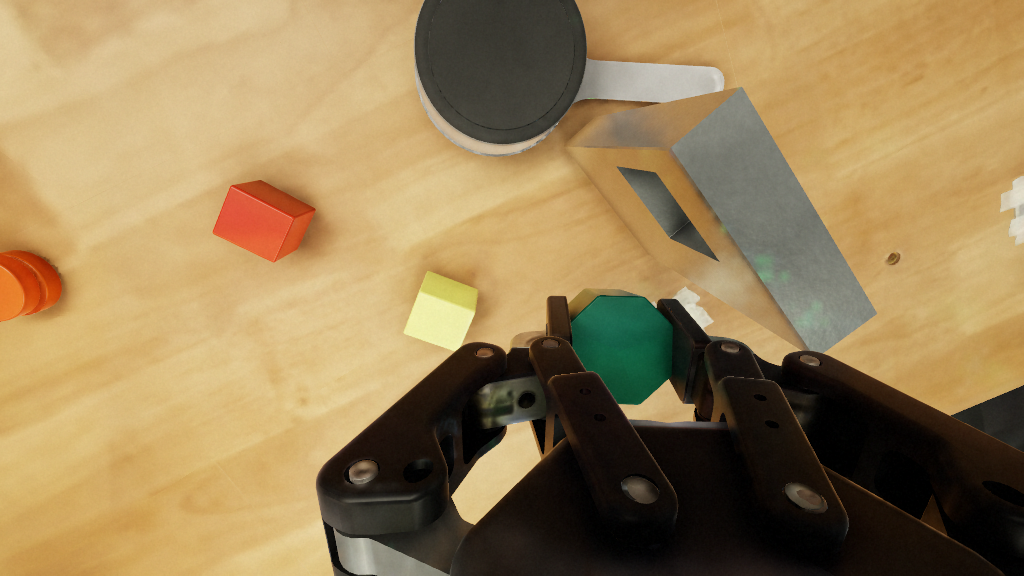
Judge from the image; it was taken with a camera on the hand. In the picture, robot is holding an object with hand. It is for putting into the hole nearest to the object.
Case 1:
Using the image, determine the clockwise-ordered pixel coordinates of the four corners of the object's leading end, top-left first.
(618, 286), (642, 293), (680, 332), (649, 317)

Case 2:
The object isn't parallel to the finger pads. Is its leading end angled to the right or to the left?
Right

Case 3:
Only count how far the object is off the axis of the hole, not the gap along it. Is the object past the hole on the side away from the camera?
No

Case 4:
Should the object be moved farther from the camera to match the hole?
Yes

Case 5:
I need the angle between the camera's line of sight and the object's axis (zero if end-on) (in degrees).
83 degrees

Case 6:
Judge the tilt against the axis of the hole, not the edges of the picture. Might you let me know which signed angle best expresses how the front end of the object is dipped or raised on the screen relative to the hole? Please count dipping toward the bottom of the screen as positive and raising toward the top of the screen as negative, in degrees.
-4°

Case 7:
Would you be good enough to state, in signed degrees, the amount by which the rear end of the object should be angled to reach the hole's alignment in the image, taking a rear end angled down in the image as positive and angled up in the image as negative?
-4°

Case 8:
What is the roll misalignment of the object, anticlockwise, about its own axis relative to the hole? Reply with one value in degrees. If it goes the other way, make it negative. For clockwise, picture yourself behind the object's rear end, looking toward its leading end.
16

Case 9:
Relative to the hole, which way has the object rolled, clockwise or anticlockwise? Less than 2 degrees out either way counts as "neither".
Anticlockwise

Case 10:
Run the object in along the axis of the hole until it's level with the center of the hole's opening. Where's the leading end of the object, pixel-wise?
(709, 256)

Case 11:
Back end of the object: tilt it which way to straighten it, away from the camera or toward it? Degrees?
Away from the camera, 3°

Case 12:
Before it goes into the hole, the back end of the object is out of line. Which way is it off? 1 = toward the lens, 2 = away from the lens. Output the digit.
1

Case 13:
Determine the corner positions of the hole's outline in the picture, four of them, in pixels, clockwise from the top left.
(615, 166), (655, 172), (720, 262), (669, 238)

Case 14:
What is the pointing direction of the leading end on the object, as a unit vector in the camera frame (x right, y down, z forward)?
[0.72, -0.70, -0.07]

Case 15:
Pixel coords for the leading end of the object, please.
(646, 307)

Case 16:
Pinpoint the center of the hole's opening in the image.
(663, 210)

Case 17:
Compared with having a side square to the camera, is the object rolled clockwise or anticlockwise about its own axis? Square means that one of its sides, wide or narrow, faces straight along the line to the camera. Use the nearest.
Clockwise
